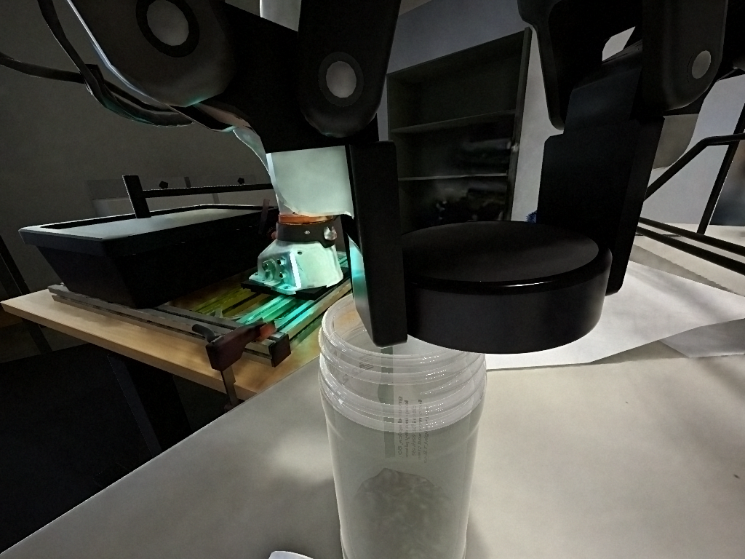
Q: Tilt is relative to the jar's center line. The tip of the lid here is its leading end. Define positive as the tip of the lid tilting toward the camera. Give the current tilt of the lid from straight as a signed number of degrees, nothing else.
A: -3

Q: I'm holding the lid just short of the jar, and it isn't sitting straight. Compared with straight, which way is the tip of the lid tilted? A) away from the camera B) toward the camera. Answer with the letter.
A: A

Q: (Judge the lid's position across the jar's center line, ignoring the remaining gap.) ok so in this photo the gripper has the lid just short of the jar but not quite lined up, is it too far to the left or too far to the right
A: too far to the right

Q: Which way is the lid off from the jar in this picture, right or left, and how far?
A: Right, 19.6 mm

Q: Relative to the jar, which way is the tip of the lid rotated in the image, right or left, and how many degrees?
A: Right, 4 degrees

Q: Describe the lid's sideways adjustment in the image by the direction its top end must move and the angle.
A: Right, 4°

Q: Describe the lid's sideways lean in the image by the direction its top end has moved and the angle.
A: Left, 4°
